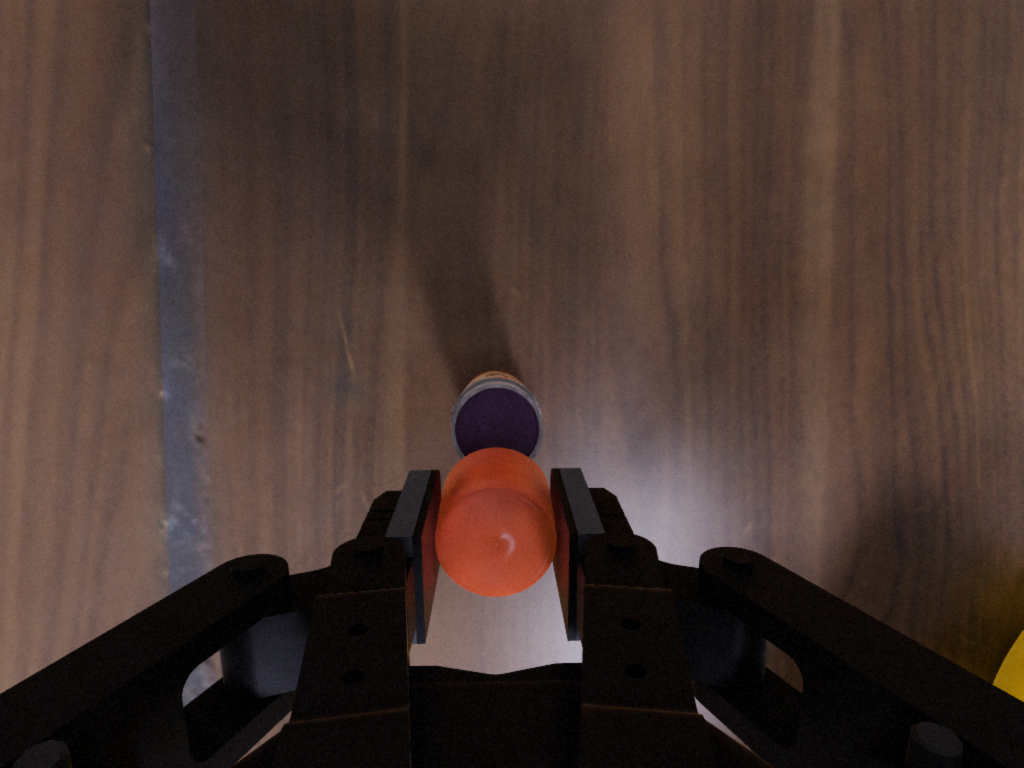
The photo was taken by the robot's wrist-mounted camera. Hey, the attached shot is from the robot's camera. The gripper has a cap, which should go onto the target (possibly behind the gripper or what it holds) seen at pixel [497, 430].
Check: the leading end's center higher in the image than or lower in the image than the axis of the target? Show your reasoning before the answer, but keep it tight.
Leading end at (496, 499), target at (497, 430)
Gap along the axis ≈ 12.0 mm
Pushed straight on, it lands at (496, 489)
Its miss has a component of 58.8 px down in the image
Scale that way ≈ 3.72 px/mm
Offset = 58.8 / 3.72 = 15.8 mm
=> lower

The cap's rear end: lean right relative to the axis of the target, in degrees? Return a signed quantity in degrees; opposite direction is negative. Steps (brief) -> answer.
Leading end at (496, 499)
20 mm back along its center line: (495, 534)
If it were straight, that would be at (496, 518)
The difference has a component of 1.1 px left
At about 4.54 px/mm, that's 1.1 / 4.54 = 0.2 mm
Its rear end leans asin(0.2 / 20) = 1° that way, so its leading end points right
=> -1

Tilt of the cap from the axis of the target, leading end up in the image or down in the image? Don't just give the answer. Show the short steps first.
Leading end at (496, 499)
20 mm back along its center line: (495, 534)
If it were straight, that would be at (496, 518)
The difference has a component of 15.4 px down in the image
At about 4.49 px/mm, that's 15.4 / 4.49 = 3.4 mm
Its rear end leans asin(3.4 / 20) = 10° that way, so its leading end points up in the image
=> up

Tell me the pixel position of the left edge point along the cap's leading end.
(441, 499)

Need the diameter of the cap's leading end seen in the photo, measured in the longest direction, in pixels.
109 px

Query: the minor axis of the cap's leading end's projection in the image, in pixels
101 px

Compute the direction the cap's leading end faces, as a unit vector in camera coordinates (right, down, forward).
[-0.02, -0.22, 0.98]

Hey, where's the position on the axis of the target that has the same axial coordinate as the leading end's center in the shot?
(497, 436)

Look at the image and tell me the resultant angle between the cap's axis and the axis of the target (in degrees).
10 degrees
